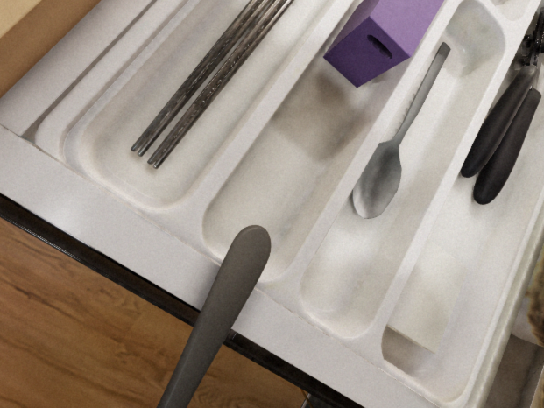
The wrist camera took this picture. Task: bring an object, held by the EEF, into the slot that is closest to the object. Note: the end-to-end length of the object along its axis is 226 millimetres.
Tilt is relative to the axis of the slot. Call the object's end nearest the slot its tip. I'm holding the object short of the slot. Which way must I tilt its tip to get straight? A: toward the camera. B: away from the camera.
A
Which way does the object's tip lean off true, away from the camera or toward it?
Away
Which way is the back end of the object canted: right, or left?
It's canted right.
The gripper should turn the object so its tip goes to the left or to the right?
So the tip goes to the right.
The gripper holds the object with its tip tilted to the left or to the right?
The tip is tilted to the left.
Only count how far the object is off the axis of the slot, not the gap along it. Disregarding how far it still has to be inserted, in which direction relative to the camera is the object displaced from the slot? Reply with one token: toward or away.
toward
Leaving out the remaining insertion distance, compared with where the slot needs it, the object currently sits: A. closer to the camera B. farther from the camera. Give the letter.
A
